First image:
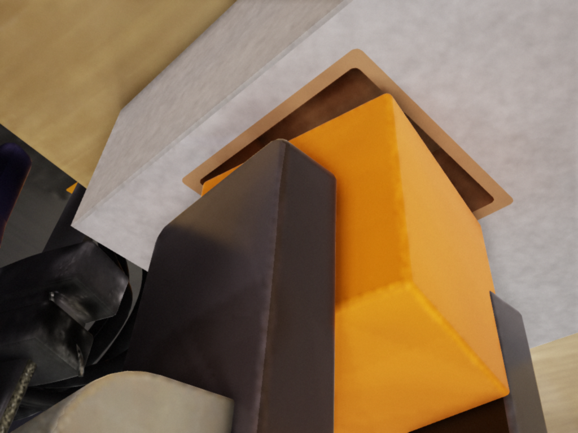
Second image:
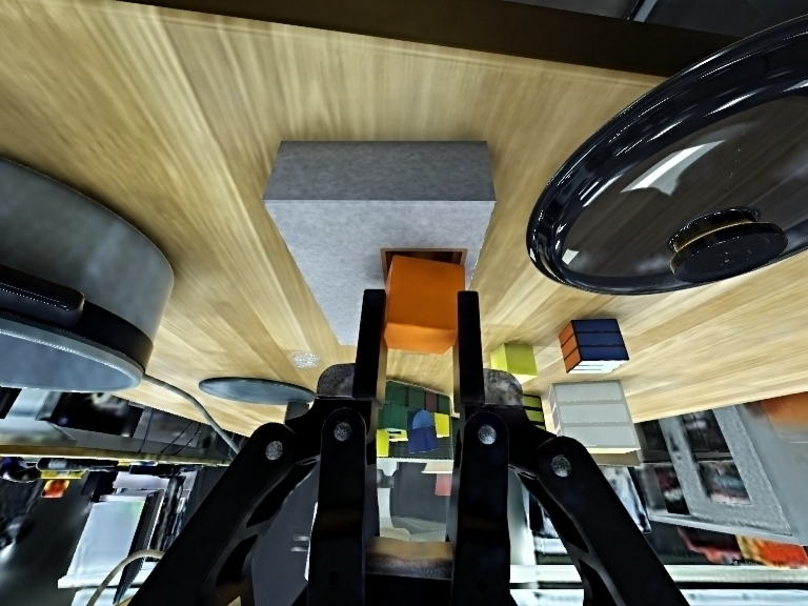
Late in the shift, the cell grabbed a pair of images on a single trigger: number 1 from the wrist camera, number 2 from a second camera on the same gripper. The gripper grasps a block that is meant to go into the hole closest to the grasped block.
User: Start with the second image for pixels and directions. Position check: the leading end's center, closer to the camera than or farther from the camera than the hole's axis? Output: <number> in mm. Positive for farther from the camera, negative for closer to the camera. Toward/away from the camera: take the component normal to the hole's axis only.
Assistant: -0.1
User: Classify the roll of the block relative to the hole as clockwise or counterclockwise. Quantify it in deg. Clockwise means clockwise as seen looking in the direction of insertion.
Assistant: clockwise, 11 deg
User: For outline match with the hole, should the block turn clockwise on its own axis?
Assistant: no
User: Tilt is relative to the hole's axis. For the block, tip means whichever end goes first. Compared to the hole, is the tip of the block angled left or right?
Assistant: Right.
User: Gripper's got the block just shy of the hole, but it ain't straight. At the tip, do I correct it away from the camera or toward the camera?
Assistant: Away
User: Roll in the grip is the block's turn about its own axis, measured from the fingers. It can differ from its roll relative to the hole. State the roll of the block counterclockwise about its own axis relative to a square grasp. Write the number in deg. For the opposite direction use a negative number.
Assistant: -13
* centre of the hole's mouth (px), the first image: (344, 190)
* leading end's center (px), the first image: (344, 203)
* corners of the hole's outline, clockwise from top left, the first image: (197, 181), (355, 65), (496, 200), (336, 279)
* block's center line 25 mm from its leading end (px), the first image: (349, 381)
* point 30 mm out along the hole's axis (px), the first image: (331, 406)
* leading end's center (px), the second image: (421, 277)
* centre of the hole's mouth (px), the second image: (422, 273)
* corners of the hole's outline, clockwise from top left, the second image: (385, 250), (462, 251), (453, 291), (389, 290)
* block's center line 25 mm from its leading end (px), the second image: (418, 338)
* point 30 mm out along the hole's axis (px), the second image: (422, 345)
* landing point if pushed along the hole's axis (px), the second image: (421, 273)
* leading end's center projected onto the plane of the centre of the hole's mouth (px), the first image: (345, 192)
